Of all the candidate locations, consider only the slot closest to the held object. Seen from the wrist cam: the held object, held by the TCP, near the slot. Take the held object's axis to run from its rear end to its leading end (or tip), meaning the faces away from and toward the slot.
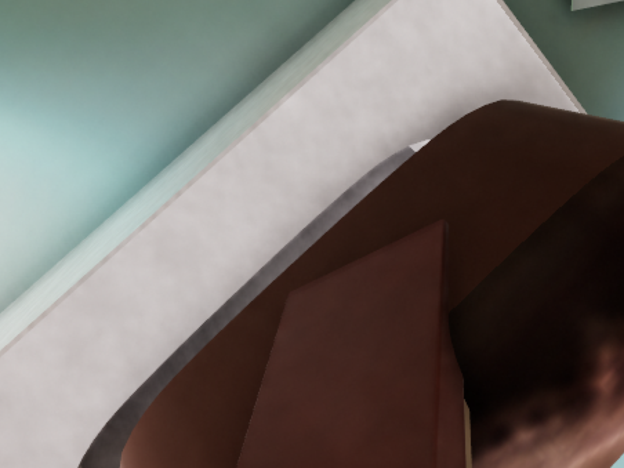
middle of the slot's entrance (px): (306, 348)
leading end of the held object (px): (364, 314)
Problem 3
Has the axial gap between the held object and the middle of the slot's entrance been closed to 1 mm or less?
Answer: no
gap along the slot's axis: 11 mm
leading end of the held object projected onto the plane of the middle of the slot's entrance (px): (341, 299)
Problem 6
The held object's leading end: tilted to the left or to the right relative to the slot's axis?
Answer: left
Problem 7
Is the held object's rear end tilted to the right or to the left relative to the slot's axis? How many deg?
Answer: right, 3.3°
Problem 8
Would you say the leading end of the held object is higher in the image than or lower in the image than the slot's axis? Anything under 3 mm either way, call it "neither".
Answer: higher
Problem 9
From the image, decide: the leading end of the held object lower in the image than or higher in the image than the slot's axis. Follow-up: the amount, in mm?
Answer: higher, 7 mm
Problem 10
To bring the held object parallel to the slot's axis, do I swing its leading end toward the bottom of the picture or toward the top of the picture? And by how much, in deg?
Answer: down, 7.3°
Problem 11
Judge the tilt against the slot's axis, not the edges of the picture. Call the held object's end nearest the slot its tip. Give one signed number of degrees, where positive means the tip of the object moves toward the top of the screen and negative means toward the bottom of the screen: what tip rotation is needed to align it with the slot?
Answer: -7.3
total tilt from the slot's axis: 8.0°
